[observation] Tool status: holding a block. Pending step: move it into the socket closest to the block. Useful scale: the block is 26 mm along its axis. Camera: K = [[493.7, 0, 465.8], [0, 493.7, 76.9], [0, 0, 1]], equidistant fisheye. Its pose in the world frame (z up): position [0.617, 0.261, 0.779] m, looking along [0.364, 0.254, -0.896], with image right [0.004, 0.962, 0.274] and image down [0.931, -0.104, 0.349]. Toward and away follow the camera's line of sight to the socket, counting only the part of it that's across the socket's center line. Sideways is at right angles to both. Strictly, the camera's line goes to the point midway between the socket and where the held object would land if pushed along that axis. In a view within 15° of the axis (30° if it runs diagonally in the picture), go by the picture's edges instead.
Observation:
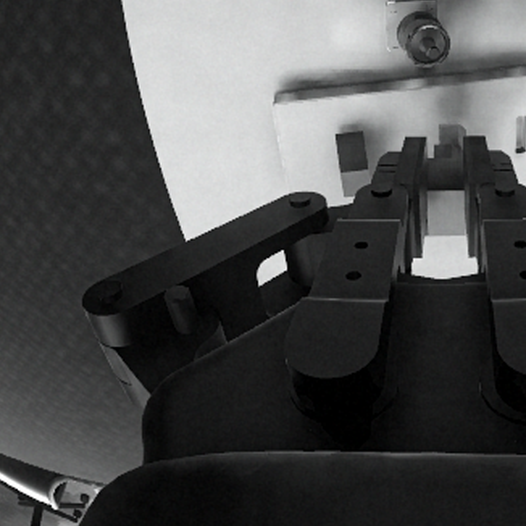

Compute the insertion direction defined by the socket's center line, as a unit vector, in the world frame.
[0.00, 0.00, -1.00]
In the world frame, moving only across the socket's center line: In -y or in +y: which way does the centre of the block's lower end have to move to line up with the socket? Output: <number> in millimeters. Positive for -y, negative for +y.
-4
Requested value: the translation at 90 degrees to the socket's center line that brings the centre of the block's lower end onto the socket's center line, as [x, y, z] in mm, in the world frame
[-3.0, 4.2, 0.0]
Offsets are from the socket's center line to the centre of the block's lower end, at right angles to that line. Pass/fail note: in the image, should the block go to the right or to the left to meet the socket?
To the right
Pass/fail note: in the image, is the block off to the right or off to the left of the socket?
Off to the left
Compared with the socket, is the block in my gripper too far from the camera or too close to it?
It's too far from the camera.
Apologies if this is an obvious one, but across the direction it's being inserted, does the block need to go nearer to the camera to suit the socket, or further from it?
nearer
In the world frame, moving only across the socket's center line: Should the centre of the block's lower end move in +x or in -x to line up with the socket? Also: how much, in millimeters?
-x, 3 mm
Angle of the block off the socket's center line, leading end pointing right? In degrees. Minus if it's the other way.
16.4
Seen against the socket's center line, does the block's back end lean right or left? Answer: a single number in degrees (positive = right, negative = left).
-16.4
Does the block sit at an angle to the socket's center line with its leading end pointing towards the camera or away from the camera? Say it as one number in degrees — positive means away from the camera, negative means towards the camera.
-3.2
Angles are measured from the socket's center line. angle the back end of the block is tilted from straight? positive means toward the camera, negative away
-3.2°
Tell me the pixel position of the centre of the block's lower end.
(446, 162)
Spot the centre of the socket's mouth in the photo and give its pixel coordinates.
(453, 145)
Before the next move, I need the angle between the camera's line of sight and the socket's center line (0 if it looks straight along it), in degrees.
32.2 degrees
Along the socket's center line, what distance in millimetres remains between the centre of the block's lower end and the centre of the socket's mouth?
6 mm
